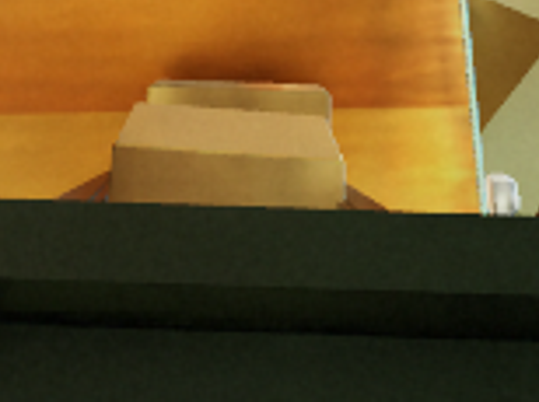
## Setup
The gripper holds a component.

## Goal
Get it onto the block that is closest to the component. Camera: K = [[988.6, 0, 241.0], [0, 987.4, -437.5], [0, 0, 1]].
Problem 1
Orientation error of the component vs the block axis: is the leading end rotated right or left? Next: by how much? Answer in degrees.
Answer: Can't tell exactly from this view: probably between 23.0° left and 5.0° right. A closer look or another angle would help.
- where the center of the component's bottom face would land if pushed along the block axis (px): (224, 205)

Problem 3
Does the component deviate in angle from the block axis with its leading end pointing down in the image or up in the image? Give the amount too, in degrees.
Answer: Unclear from this view: somewhere between 27.0° up and 2.0° down. A closer look or another angle would help.

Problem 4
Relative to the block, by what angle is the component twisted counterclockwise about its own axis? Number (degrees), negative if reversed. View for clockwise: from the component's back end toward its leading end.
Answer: -2.0
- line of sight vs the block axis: 7.6°

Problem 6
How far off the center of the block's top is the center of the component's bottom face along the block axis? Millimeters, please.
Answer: Can't tell exactly from nearly end-on: roughly 8 to 27 mm. A side view would settle it.

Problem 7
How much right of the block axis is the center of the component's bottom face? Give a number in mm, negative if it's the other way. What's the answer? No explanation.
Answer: -1.9

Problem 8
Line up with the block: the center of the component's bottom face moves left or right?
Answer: right
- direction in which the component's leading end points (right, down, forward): [-0.01, 0.33, 0.94]
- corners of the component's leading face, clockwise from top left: (134, 101), (326, 115), (318, 343), (113, 327)
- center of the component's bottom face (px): (223, 218)
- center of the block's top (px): (236, 190)

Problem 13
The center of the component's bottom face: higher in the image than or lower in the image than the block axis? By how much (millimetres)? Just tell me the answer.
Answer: lower, 2.2 mm

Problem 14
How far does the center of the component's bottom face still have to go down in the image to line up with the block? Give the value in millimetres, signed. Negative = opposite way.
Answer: -2.2
